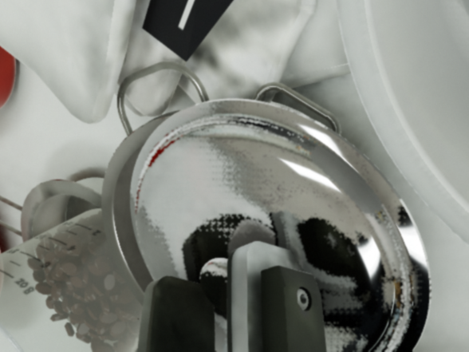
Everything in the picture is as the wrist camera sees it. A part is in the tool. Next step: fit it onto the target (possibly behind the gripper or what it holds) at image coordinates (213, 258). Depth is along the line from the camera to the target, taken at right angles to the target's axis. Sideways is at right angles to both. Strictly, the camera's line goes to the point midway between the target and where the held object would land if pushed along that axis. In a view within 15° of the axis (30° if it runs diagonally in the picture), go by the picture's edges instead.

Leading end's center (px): (254,254)
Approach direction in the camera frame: [0.51, -0.37, 0.78]
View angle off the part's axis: 44.3°
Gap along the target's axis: 3.4 mm
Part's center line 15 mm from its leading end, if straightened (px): (231,283)
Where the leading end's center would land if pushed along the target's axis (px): (259,248)
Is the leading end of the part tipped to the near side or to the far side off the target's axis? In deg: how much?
Near side, 0.9°
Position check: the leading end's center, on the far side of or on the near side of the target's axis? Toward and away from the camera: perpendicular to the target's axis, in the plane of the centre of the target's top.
Near side
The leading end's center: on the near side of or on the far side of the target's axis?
Near side
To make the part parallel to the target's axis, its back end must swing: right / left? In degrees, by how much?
Right, 1.0°
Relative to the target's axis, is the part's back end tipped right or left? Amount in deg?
Left, 1.0°
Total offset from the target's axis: 19.8 mm
